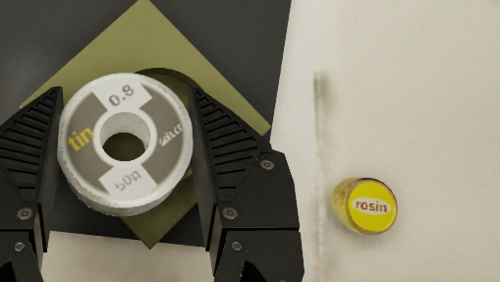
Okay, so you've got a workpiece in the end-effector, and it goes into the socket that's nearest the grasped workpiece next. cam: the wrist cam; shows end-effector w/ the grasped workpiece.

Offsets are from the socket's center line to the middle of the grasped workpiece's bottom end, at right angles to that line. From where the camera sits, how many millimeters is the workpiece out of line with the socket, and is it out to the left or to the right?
17 mm, to the left
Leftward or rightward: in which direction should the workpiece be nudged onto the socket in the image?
Rightward
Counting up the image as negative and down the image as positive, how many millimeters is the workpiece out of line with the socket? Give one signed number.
+14 mm
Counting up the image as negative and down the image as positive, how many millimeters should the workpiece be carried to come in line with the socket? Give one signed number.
-14 mm
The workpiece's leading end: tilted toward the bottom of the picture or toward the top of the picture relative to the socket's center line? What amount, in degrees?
13° down
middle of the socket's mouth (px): (157, 125)
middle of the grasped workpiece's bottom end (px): (123, 153)
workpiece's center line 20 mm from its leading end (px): (125, 142)
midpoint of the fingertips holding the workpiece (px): (125, 106)
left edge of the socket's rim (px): (98, 125)
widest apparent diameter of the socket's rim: 118 px
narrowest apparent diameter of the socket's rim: 116 px
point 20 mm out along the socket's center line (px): (162, 122)
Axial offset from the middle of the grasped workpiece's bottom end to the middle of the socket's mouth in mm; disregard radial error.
Hard to tell from nearly end-on: probably 0 to 11 mm. A look from the side would settle it.
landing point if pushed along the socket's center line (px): (122, 154)
